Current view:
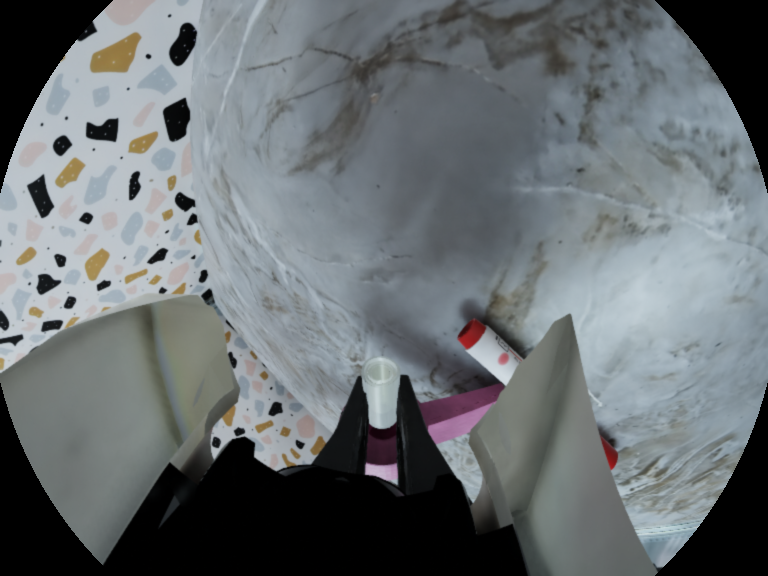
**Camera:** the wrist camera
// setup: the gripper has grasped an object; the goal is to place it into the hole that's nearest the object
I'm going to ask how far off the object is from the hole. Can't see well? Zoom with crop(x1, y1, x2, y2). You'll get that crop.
crop(320, 340, 440, 460)
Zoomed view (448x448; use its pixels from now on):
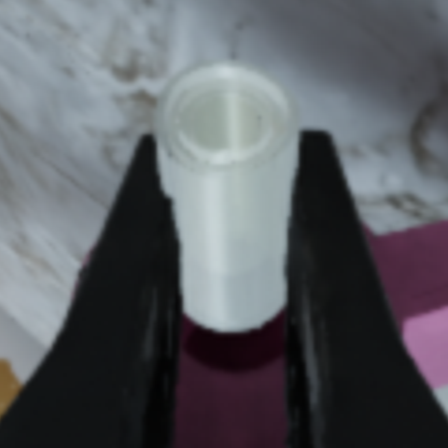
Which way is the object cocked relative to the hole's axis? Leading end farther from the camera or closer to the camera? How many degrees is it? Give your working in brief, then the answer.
If it were straight, the object would be seen about 23° from end-on
It's seen about 28° from end-on
Its back end leans 28 - 23 = 5° farther from the camera, so its leading end points closer to the camera
Answer: 5 deg closer
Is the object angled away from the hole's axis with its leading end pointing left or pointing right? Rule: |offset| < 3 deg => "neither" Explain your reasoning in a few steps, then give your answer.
Leading end at (231, 280)
30 mm back along its center line: (226, 148)
If it were straight, that would be at (220, 168)
The difference has a component of 7.7 px right
At about 9.61 px/mm, that's 7.7 / 9.61 = 0.8 mm
Its back end leans asin(0.8 / 30) = 2° that way, so its leading end points left
Answer: neither
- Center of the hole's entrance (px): (235, 311)
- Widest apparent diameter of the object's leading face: 118 px
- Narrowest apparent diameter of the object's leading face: 100 px
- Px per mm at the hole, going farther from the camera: 6.4
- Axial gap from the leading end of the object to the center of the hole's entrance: 15.1 mm
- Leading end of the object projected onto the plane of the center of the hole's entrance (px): (236, 321)
